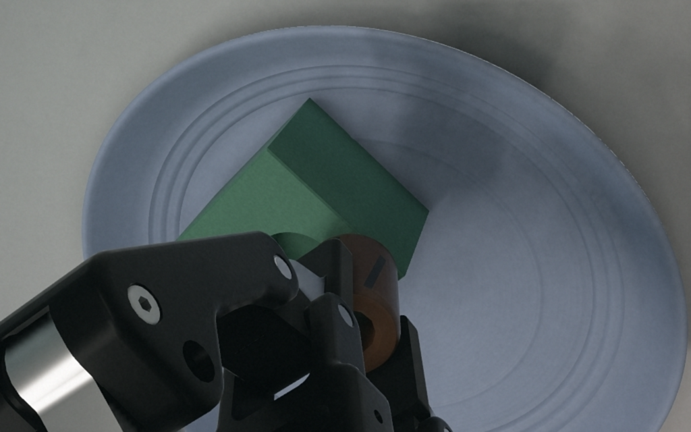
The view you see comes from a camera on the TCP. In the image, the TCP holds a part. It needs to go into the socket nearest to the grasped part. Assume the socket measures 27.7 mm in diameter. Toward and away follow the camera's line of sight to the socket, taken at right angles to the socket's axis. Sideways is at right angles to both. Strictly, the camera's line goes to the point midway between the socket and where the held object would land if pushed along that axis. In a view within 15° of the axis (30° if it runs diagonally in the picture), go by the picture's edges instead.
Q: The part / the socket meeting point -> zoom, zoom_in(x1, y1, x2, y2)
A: zoom_in(240, 80, 560, 400)
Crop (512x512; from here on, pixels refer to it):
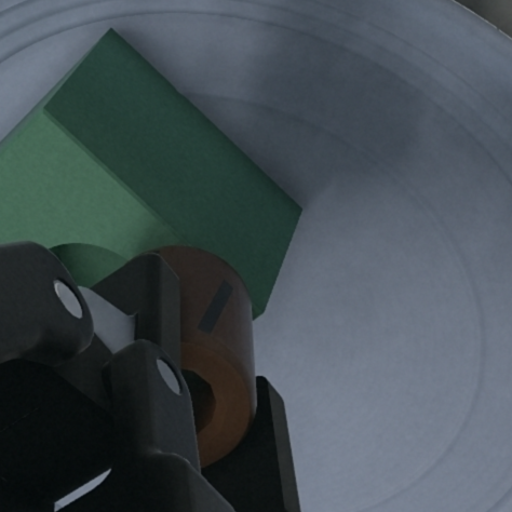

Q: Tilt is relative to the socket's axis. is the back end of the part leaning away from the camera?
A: no

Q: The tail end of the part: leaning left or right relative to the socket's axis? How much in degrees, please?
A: 11 degrees right

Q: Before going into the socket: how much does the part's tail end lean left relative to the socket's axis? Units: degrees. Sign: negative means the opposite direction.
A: -11

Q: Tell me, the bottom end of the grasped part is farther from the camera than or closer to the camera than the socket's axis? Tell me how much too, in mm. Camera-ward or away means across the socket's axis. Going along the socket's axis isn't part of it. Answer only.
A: 14.2 mm closer

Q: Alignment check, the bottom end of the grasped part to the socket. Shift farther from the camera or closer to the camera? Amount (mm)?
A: 14.2 mm farther

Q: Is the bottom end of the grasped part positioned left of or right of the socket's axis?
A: right

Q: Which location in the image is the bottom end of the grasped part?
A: (177, 305)

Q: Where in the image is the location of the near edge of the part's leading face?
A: (207, 247)

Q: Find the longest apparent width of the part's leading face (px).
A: 144

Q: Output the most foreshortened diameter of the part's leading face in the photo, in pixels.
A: 124

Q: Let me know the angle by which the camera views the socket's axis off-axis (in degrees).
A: 41

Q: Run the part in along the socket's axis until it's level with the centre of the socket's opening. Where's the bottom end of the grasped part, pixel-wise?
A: (185, 288)
